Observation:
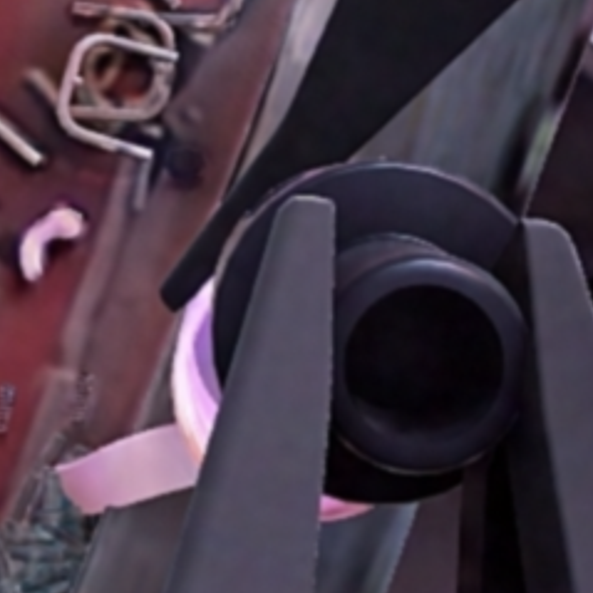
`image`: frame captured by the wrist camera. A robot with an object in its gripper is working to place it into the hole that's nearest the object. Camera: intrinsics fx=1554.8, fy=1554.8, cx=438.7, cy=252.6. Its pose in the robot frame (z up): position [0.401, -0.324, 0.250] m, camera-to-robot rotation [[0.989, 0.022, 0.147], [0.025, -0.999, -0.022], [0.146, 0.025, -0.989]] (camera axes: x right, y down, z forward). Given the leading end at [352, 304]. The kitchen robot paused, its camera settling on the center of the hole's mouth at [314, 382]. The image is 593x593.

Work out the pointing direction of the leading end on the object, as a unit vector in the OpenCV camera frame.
[-0.14, -0.04, 0.99]
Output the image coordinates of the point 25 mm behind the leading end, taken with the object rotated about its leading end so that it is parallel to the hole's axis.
[379, 321]
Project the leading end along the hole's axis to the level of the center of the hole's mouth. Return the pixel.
[336, 294]
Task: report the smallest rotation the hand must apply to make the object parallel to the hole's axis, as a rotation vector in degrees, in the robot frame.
[-1, 0, 0]
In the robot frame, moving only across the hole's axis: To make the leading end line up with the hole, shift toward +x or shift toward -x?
-x
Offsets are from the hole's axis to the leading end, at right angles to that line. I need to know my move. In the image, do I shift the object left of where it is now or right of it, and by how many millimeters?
Left of it, 2 mm
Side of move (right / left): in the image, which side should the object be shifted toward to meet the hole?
Left
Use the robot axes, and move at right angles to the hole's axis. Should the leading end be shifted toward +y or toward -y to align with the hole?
-y
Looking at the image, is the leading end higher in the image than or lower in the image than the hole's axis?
Higher
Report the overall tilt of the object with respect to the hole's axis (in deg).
1
